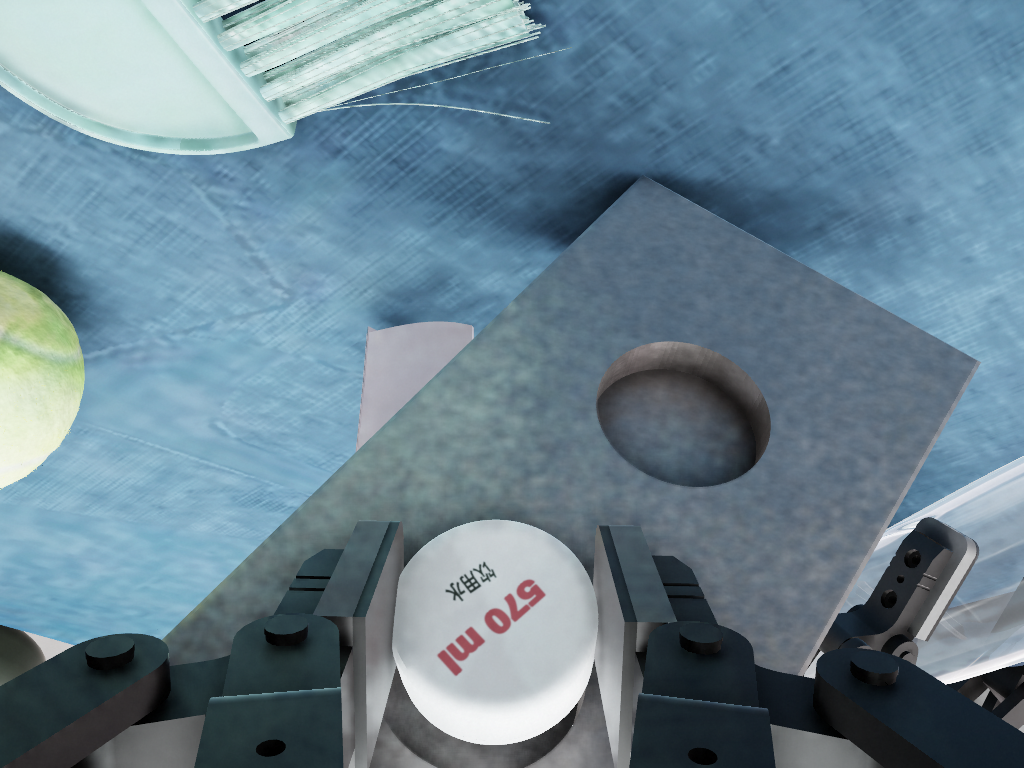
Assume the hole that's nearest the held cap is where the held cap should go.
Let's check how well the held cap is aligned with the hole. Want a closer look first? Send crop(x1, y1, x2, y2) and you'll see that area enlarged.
crop(270, 378, 660, 768)
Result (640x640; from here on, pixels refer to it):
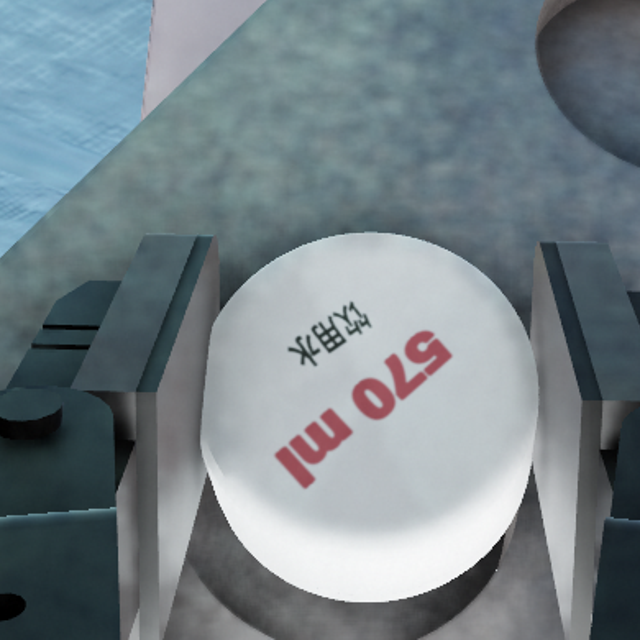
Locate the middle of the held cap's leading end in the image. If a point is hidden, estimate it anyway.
(371, 445)
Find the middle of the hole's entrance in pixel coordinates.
(346, 471)
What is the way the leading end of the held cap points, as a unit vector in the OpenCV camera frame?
[0.03, 0.58, 0.81]
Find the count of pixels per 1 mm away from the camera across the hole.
9.4
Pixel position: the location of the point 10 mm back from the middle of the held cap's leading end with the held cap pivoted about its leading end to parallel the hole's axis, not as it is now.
(379, 408)
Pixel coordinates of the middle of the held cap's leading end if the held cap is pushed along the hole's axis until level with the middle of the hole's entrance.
(367, 464)
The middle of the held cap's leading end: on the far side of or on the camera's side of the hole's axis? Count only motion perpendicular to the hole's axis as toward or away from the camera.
far side
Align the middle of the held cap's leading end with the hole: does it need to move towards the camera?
yes
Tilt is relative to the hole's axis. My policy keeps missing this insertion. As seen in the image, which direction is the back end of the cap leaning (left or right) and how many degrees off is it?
Left, 7 degrees
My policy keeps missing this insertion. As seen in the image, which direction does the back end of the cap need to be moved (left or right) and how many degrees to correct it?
Right, 7 degrees
